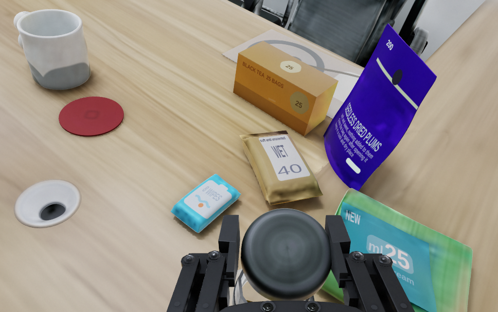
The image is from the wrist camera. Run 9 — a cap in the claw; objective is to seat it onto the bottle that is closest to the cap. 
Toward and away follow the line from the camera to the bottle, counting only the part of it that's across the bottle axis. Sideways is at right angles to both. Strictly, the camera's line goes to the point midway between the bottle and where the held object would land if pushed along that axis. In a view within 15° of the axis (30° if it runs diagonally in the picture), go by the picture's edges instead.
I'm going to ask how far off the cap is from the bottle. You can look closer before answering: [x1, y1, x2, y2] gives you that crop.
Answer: [220, 182, 350, 312]
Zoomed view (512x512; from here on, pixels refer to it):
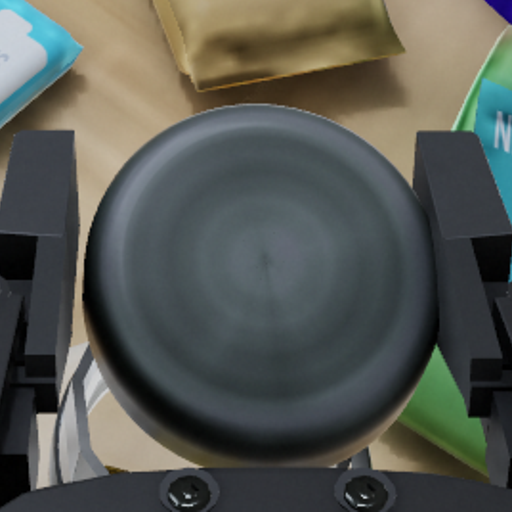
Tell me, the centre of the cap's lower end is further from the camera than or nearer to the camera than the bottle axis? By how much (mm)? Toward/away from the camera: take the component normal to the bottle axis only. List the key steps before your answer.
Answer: Lower end at (256, 296), bottle at (215, 407)
Gap along the axis ≈ 14.4 mm
Pushed straight on, it lands at (233, 356)
Its miss has a component of 54.0 px further from the camera
Scale that way ≈ 7.26 px/mm
Offset = 54.0 / 7.26 = 7.4 mm
Final answer: 7.4 mm further
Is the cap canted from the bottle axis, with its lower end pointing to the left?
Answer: No
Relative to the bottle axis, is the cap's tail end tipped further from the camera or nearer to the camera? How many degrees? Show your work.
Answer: If it were straight, the cap would be seen about 33° from end-on
It's seen about 18° from end-on
Its tail end leans 33 - 18 = 15° nearer to the camera, so its lower end points further from the camera
Final answer: 15° nearer
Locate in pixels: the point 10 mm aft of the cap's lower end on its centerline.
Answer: (263, 269)
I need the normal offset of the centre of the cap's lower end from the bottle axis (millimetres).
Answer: 7.4
